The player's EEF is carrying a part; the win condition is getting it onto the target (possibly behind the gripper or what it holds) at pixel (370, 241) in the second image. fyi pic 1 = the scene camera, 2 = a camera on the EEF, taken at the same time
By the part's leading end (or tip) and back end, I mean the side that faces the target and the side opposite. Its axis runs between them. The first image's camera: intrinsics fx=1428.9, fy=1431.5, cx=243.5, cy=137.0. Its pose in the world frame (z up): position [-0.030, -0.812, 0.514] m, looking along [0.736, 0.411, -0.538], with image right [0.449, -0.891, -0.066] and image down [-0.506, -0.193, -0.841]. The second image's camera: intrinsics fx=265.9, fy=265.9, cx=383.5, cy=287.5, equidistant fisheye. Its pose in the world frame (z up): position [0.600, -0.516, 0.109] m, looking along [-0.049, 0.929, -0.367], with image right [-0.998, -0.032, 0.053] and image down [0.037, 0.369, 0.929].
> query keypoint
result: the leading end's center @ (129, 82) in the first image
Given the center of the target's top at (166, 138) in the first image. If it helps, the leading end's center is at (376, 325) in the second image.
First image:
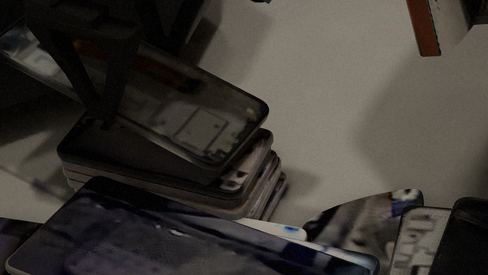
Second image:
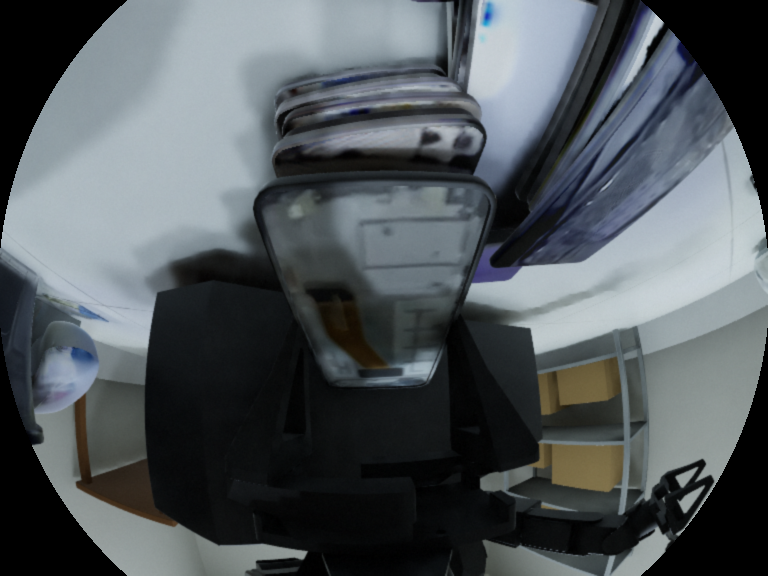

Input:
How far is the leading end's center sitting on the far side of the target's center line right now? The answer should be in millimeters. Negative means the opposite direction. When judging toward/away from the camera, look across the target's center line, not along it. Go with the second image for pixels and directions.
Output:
21.0
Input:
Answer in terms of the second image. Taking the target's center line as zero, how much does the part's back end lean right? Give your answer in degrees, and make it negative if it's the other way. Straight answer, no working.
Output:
-0.9
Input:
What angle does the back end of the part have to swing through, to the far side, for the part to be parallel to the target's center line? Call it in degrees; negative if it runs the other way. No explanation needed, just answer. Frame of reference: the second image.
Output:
19.0
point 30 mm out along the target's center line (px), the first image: (161, 96)
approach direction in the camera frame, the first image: [0.07, 0.84, 0.54]
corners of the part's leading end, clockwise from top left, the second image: (251, 179), (497, 176), (427, 379), (328, 382)
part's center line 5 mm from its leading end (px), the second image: (377, 334)
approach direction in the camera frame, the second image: [-0.05, -0.93, 0.37]
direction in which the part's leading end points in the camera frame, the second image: [-0.04, -0.76, 0.65]
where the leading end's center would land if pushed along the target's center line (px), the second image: (374, 261)
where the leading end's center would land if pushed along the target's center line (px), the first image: (135, 133)
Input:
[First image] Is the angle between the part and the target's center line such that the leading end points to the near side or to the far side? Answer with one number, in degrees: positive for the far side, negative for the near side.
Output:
9.8
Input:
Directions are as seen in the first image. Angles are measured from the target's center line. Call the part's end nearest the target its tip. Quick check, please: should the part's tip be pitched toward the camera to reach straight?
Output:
Yes
